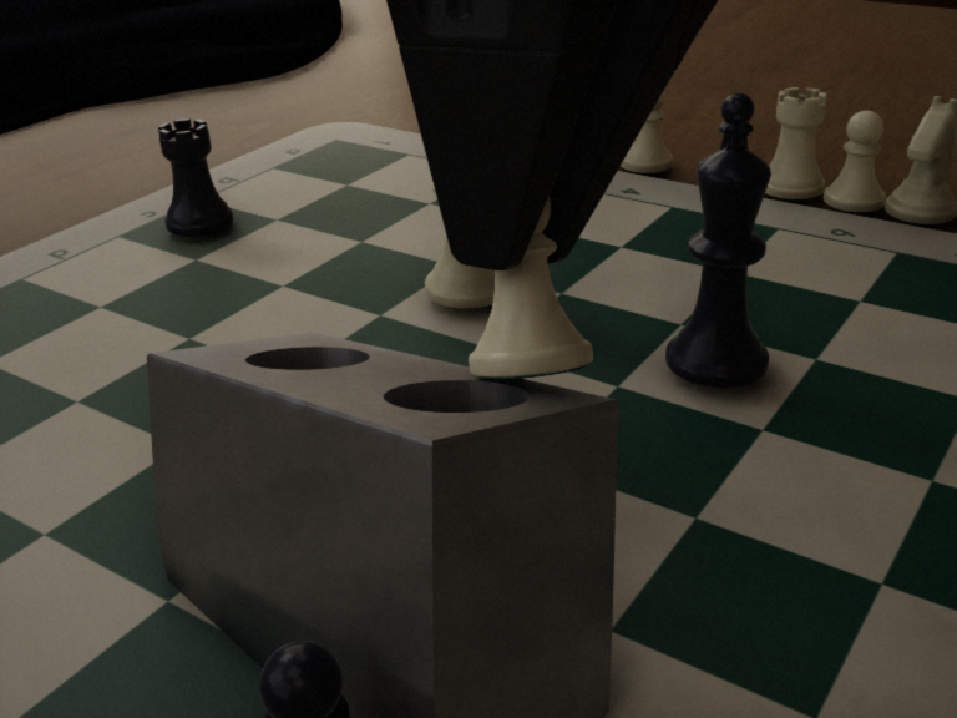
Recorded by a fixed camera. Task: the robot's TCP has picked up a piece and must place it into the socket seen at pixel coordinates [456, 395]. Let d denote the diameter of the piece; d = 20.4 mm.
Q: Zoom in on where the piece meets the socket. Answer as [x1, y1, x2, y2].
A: [210, 190, 720, 700]
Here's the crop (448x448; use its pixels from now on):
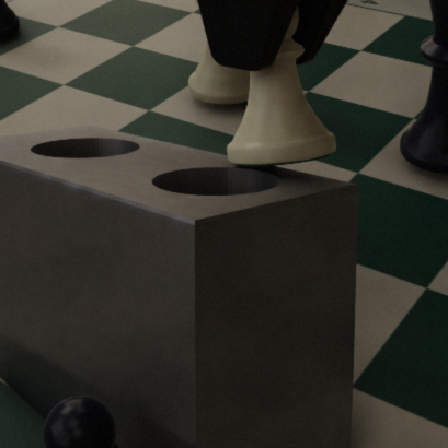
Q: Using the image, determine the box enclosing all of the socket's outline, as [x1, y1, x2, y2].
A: [152, 167, 280, 195]
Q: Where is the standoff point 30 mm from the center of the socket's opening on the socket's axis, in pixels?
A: (215, 9)
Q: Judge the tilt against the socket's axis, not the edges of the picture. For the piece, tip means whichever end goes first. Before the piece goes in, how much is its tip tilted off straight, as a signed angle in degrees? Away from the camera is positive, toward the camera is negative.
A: -4°
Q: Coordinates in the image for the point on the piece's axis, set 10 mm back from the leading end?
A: (277, 105)
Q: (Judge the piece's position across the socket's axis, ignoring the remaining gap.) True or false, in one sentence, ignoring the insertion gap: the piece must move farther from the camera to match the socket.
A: False, it must not move farther from the camera.
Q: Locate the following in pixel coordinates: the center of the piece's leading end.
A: (282, 158)
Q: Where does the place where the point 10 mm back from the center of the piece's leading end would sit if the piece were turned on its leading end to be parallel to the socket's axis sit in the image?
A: (283, 105)
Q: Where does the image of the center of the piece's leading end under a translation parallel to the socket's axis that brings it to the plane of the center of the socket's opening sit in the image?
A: (282, 167)
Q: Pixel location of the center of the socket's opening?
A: (216, 180)
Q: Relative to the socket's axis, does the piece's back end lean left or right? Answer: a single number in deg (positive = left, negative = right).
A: 6
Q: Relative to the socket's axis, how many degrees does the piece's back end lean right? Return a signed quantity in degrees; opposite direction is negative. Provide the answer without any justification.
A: -6
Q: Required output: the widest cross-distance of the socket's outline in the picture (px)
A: 128
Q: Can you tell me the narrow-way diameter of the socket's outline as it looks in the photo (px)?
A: 28
